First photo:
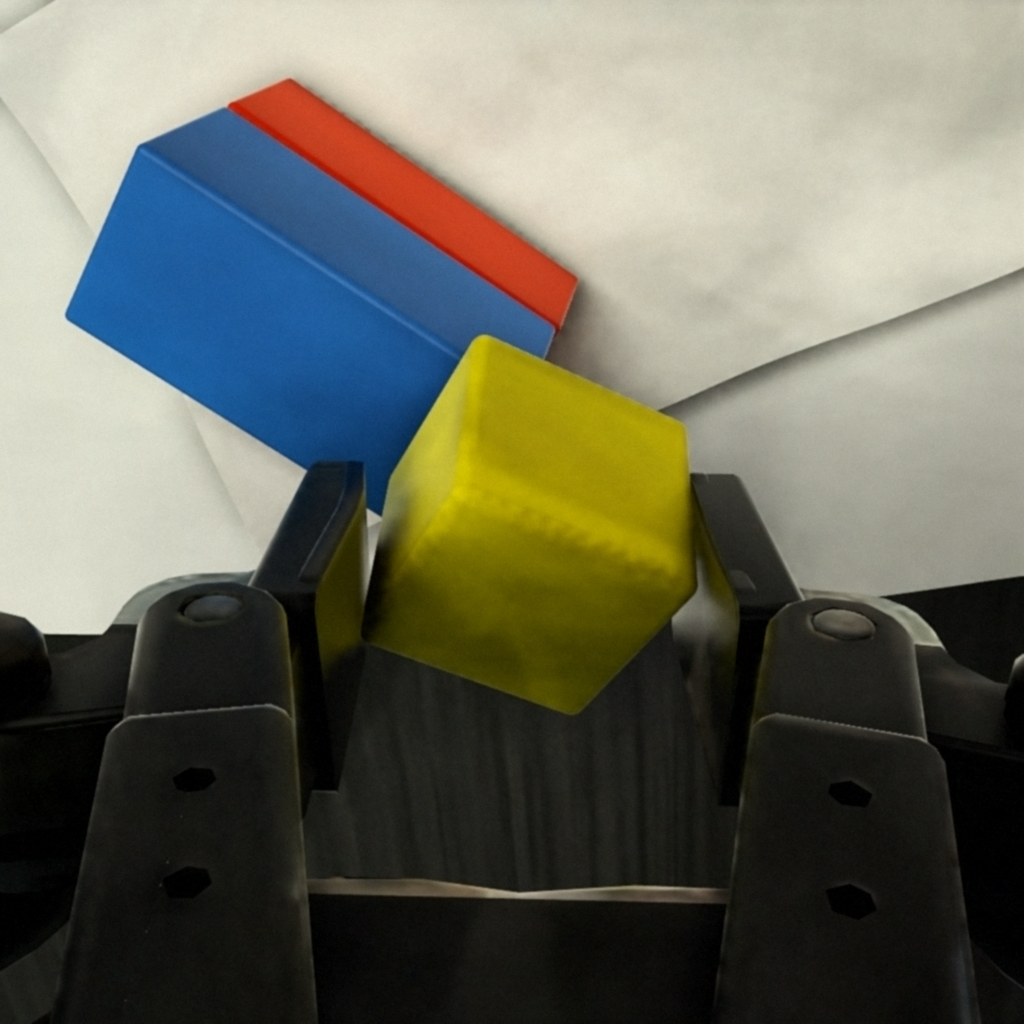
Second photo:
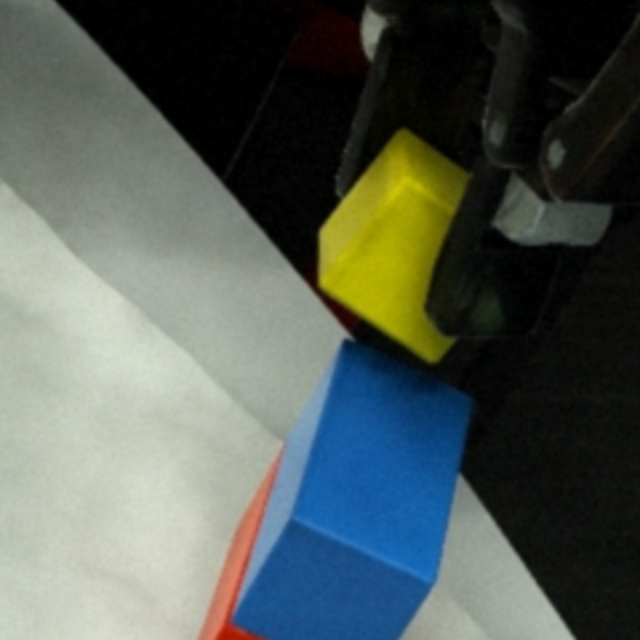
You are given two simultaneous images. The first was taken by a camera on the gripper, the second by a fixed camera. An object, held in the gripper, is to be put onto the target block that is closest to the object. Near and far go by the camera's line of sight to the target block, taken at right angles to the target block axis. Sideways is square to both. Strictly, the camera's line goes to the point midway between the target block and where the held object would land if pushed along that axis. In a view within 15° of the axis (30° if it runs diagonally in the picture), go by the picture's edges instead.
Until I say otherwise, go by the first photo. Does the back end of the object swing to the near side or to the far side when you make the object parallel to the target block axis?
Near side
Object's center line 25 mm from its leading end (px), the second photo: (452, 201)
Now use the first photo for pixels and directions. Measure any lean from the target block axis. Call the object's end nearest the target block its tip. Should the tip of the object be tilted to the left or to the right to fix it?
The tip should be tilted to the right.
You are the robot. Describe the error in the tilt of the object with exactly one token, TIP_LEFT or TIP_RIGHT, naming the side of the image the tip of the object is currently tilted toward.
TIP_LEFT
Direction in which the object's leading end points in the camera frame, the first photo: [0.06, -0.70, 0.71]
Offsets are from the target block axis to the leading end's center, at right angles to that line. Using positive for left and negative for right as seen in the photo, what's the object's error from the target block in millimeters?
-33 mm
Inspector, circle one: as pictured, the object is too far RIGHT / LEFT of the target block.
Right
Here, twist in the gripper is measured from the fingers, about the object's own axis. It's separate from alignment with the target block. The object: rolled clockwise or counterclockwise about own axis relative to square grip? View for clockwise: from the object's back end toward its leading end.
Clockwise
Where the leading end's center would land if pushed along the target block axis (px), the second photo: (357, 329)
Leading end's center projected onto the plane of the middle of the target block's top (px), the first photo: (542, 425)
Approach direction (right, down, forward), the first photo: [0.16, -0.47, 0.87]
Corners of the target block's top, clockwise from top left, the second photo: (344, 333), (476, 395), (438, 584), (290, 516)
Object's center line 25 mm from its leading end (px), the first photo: (523, 599)
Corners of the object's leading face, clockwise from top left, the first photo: (479, 324), (691, 420), (580, 554), (387, 476)
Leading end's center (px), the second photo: (373, 299)
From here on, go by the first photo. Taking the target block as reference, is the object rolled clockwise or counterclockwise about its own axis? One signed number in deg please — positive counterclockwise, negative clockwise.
4
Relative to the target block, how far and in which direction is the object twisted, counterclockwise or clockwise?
It's twisted 4° counterclockwise.
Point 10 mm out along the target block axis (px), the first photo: (264, 387)
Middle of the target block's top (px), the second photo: (389, 452)
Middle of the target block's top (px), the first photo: (290, 359)
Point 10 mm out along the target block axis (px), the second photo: (412, 414)
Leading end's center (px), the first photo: (534, 449)
